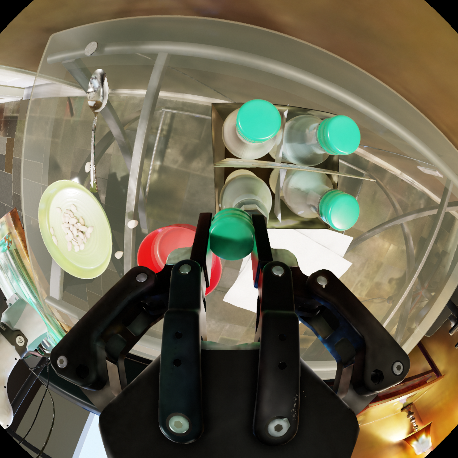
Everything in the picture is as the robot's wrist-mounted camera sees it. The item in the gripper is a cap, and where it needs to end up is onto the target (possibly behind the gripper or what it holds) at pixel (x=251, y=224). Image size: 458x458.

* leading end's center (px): (232,228)
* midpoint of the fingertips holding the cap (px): (231,225)
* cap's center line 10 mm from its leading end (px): (232,235)
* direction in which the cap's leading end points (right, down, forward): [0.03, -0.40, 0.91]
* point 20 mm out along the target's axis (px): (254,237)
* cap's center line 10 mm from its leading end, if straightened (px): (232,234)
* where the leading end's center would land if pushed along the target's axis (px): (232,224)
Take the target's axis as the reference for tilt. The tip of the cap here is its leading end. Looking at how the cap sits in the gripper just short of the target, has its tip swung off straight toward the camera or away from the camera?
Its tip has swung 3° toward the camera.
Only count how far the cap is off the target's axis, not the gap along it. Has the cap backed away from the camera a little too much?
No
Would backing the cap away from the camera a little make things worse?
No
